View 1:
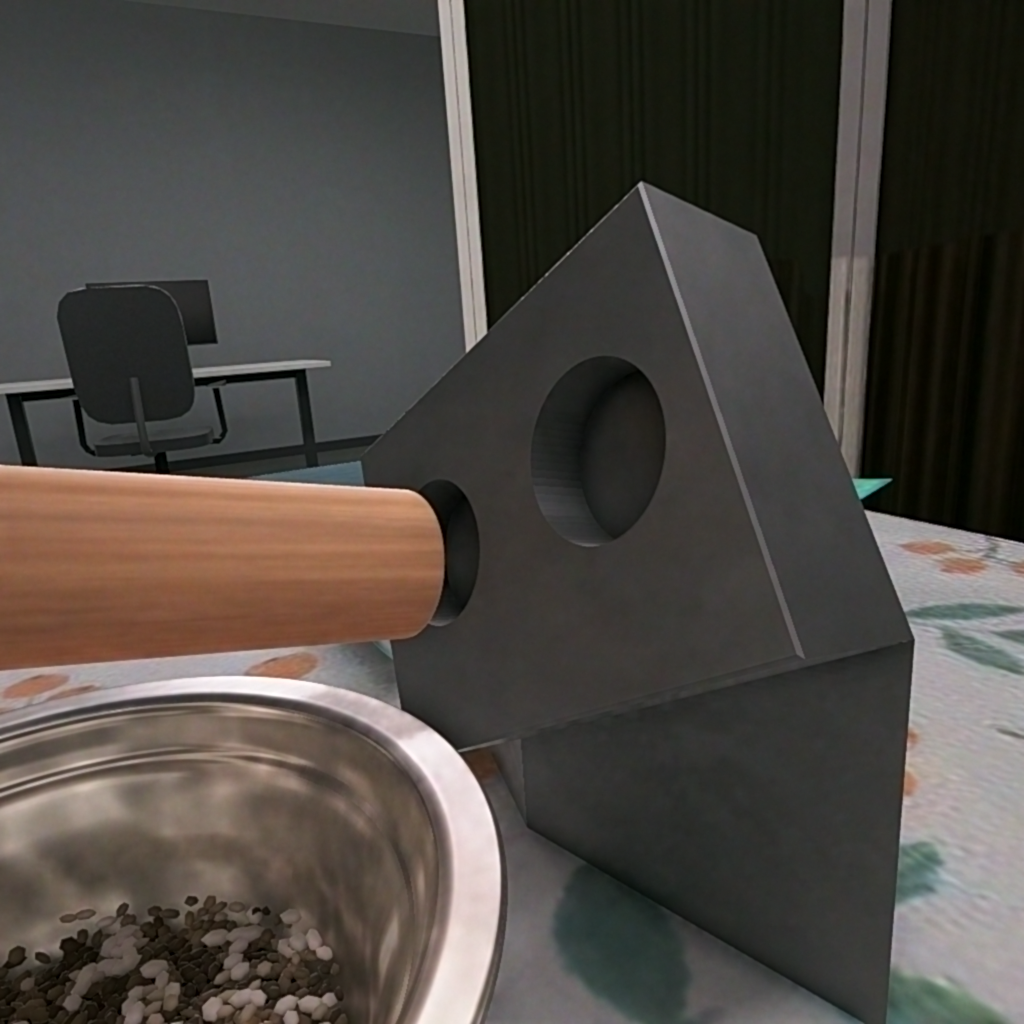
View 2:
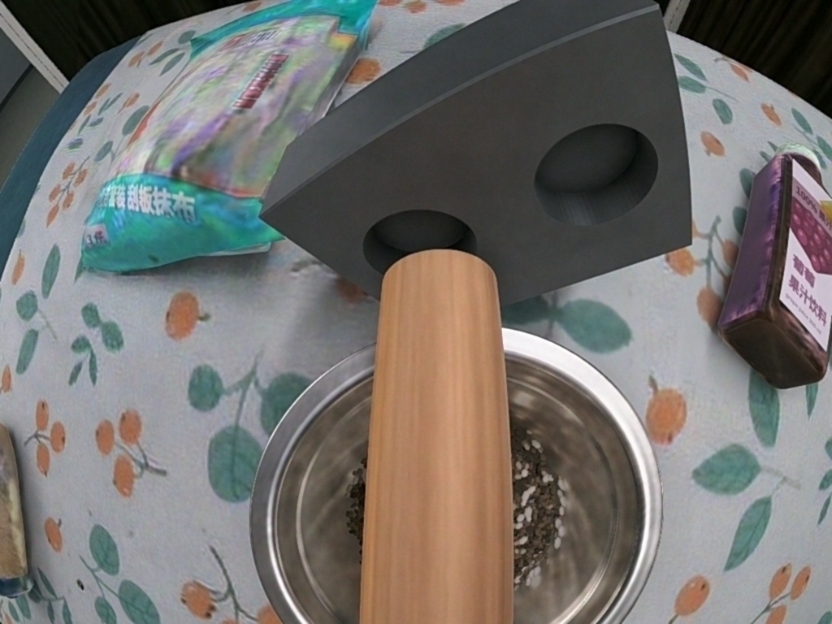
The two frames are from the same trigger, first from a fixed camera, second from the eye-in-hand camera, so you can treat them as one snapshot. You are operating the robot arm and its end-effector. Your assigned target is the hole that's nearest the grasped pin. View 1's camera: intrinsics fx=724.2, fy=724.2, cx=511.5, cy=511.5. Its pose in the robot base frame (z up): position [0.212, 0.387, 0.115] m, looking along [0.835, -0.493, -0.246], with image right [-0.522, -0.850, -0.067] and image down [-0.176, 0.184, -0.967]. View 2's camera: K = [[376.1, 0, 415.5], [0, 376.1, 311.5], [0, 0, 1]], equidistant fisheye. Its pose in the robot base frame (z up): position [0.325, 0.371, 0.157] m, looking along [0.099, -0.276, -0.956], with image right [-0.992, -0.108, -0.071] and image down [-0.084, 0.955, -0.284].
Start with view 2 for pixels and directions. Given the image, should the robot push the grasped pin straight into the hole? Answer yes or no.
No. Shift the grasped pin 0.4 cm left and 0.1 cm towards the camera. Then guide it straight in.
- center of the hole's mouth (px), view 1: (437, 552)
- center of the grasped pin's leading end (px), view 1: (407, 563)
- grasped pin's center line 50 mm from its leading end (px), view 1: (89, 568)
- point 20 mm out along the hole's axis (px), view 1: (340, 552)
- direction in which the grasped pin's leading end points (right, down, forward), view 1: [0.78, 0.03, 0.62]
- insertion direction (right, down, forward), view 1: [0.78, 0.03, 0.63]
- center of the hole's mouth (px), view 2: (420, 251)
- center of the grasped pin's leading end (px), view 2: (439, 283)
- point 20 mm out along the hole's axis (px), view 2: (420, 323)
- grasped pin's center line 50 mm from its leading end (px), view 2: (440, 513)
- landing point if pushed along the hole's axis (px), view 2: (438, 253)
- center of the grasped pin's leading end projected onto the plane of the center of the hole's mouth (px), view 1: (448, 563)
